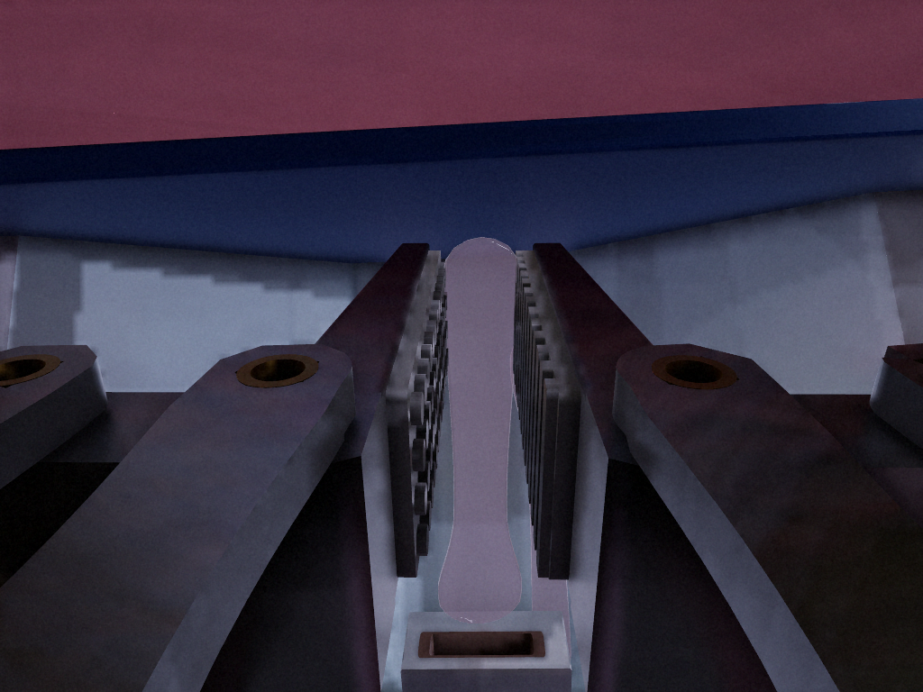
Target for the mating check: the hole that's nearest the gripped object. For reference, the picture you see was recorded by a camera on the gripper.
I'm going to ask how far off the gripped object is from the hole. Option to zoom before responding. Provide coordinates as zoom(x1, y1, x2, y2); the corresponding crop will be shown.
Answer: zoom(370, 282, 780, 692)
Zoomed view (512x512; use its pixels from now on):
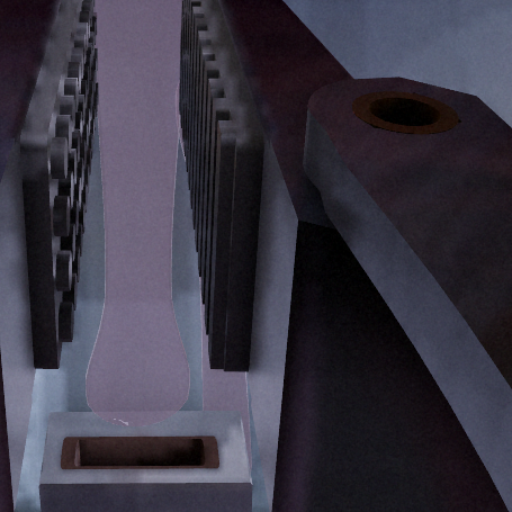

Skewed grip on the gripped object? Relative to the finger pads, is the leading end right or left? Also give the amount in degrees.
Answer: 0 deg

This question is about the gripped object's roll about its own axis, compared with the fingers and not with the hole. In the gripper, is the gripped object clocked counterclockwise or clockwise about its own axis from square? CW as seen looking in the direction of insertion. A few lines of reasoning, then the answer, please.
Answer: Across its leading end, its midline runs from (116, 425) to (158, 422)
Square in the fingers, that would run from (116, 423) to (159, 424)
So it's rolled about 4° counterclockwise
Answer: counterclockwise

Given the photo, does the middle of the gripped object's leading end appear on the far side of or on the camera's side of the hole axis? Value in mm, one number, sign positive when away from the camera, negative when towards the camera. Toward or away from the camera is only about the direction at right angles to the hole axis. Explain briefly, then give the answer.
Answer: Leading end at (137, 424), hole at (139, 452)
Gap along the axis ≈ 0.6 mm
Pushed straight in, it lands at (137, 426)
Its miss has a component of 26.3 px away from the camera
Scale that way ≈ 3.51 px/mm
Offset = 26.3 / 3.51 = 7.5 mm
Answer: 7.5

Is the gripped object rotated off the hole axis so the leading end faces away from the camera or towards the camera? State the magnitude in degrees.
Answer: 19 deg away

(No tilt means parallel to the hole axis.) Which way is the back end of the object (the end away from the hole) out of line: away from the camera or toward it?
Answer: Toward it

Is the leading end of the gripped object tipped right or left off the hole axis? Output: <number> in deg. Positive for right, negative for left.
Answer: -1

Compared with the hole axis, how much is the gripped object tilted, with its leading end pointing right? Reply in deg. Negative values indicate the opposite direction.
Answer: -1

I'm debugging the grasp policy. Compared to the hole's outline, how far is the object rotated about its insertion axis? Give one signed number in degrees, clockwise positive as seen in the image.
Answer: -4°
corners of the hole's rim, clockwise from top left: (76, 439), (202, 438), (205, 465), (74, 466)
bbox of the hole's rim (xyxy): [74, 438, 205, 466]
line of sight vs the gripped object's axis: 27 deg
